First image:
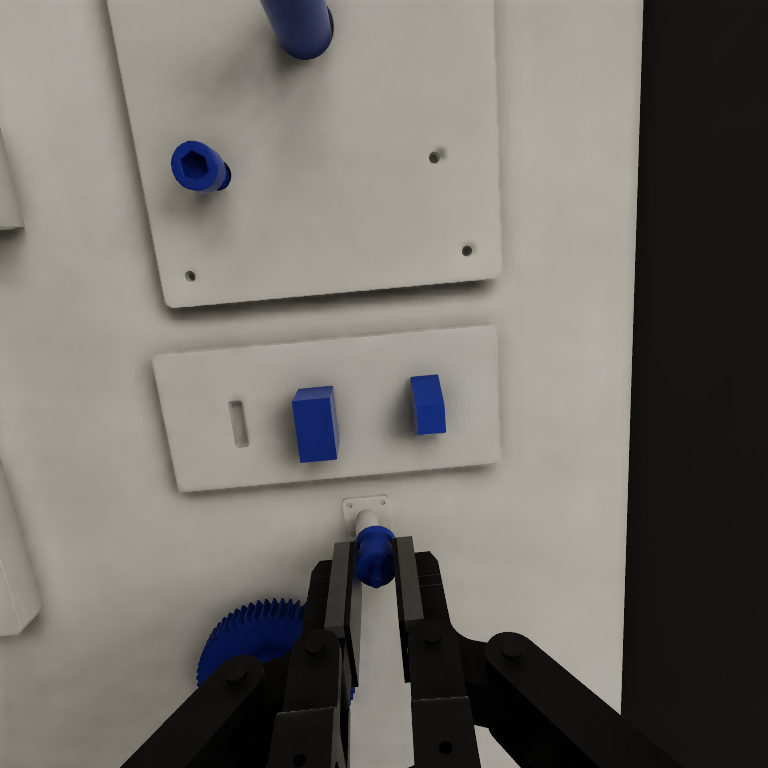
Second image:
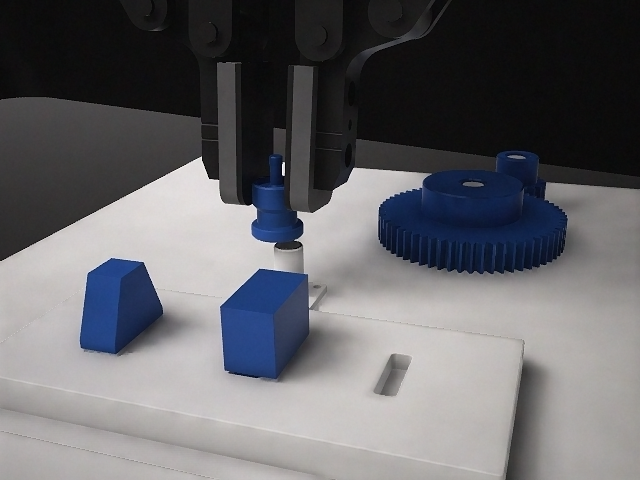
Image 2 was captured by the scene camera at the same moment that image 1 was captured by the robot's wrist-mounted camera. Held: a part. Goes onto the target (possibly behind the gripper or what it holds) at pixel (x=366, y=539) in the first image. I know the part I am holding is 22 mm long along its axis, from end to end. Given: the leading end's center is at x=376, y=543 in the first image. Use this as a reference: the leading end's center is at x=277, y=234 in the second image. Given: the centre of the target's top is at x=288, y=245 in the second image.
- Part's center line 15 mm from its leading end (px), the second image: x=276, y=182
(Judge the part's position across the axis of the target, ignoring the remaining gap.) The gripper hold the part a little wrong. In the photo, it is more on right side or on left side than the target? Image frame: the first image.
Right side
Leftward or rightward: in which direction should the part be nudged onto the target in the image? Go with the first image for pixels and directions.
Leftward
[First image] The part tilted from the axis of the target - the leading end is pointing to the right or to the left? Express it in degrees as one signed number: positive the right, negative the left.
0.5
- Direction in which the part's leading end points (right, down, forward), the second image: [0.00, 0.94, 0.35]
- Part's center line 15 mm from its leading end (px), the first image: x=376, y=569
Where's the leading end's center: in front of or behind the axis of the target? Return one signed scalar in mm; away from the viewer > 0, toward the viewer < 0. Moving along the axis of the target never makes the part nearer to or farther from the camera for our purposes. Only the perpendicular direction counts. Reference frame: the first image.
-0.2
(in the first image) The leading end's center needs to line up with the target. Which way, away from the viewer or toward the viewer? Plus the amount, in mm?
0.2 mm away
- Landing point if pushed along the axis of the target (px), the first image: x=376, y=539
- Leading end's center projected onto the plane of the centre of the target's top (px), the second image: x=277, y=243
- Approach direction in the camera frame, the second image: [0.01, 0.93, 0.36]
